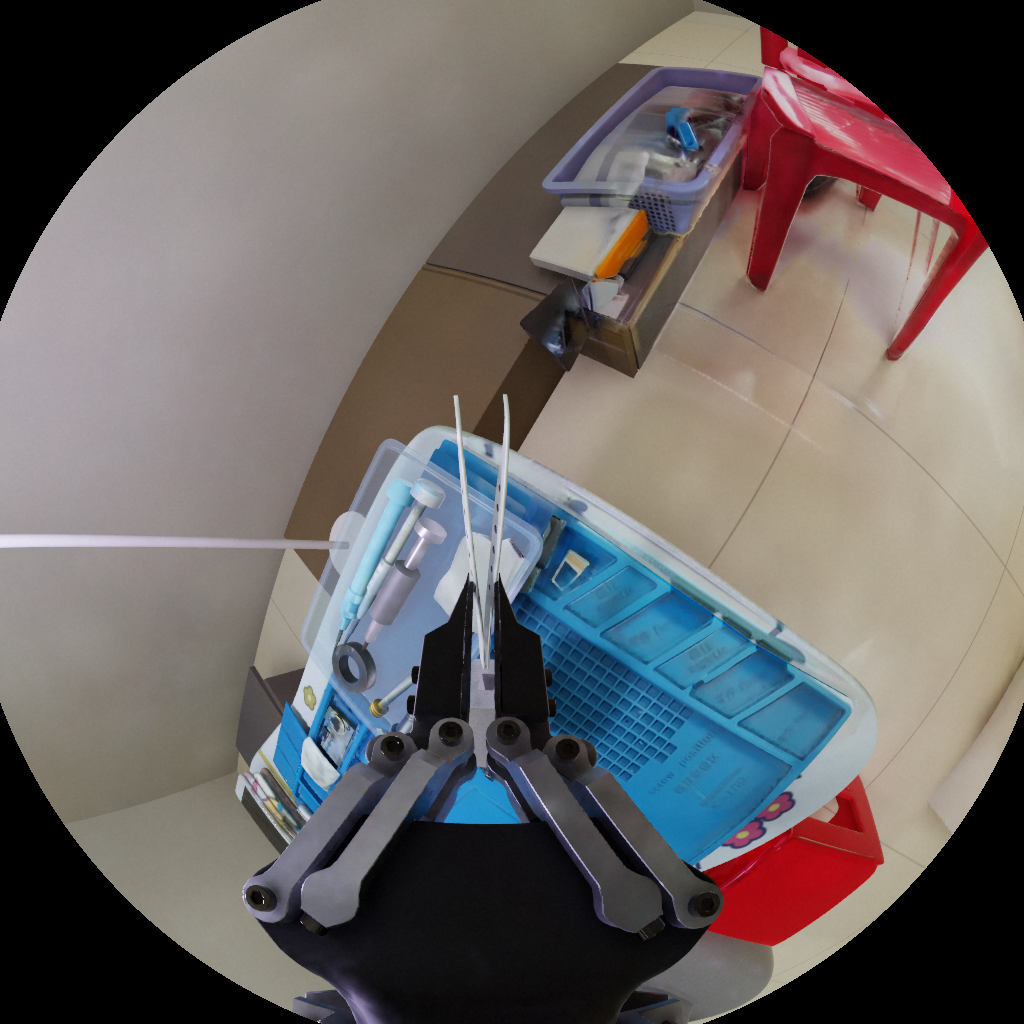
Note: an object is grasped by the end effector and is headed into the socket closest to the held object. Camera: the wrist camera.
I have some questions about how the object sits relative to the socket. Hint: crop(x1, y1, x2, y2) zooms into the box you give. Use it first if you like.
crop(430, 600, 540, 710)
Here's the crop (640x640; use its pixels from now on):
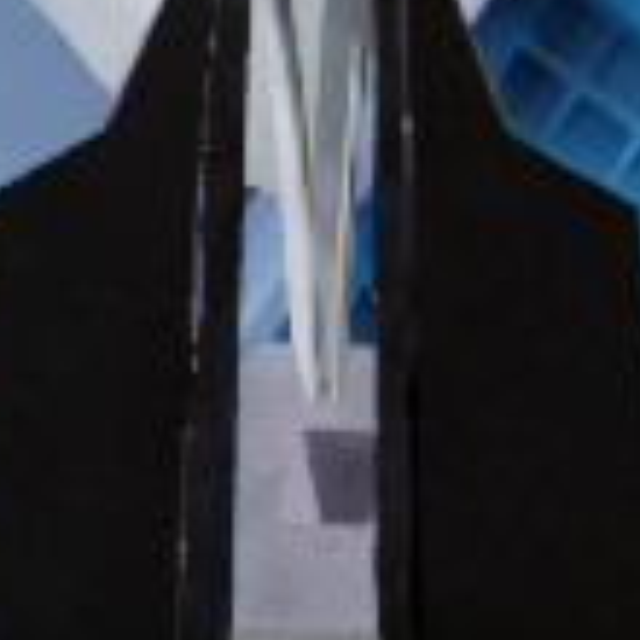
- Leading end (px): (318, 364)
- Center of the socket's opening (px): (335, 476)
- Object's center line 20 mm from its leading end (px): (316, 178)
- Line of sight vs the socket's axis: 48°
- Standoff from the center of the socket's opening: 11.6 mm
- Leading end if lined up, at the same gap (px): (315, 365)
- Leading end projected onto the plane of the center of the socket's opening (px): (338, 475)

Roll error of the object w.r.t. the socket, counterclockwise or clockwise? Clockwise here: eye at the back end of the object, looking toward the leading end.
Counterclockwise

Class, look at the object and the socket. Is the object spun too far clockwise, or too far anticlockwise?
anticlockwise

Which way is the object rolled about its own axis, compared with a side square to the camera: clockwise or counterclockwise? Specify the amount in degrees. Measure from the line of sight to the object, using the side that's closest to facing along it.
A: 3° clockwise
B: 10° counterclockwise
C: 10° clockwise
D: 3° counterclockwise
B

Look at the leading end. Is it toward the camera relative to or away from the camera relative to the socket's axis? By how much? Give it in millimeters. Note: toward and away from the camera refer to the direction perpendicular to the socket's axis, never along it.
0.0 mm

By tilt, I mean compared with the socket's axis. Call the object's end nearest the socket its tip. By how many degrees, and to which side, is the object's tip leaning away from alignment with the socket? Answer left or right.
6 degrees, left

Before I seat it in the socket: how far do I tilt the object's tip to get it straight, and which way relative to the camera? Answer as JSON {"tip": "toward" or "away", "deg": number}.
{"tip": "toward", "deg": 10}

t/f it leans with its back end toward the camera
true
